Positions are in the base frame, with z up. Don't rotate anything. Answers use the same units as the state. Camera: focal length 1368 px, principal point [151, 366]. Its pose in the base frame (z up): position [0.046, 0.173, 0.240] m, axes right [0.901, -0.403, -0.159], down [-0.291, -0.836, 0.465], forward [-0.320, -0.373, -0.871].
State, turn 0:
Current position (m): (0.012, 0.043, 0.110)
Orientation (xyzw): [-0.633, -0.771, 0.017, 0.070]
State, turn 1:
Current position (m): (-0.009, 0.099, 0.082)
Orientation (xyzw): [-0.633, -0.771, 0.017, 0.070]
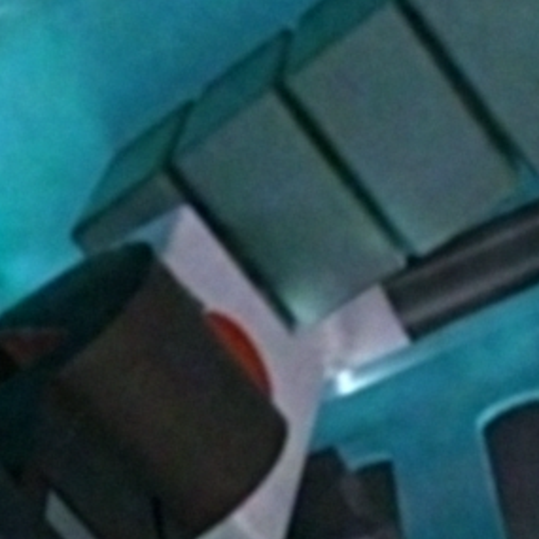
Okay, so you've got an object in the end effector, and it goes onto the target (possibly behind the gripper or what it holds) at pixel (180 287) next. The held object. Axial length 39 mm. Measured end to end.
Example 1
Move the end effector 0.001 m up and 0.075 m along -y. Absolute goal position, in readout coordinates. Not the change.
(-0.009, 0.024, 0.083)
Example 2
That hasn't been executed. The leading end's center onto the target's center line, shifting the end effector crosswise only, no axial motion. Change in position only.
(-0.007, 0.000, 0.000)
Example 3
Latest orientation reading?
[-0.633, -0.771, 0.017, 0.070]
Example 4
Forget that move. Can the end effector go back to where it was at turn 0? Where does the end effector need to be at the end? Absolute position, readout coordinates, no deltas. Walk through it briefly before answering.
Now at (-0.009, 0.099, 0.082)
Move by (0.021, -0.056, 0.028)
x: -0.009 + 0.021 = 0.012
y: 0.099 - 0.056 = 0.043
z: 0.082 + 0.028 = 0.110
Answer: (0.012, 0.043, 0.110)
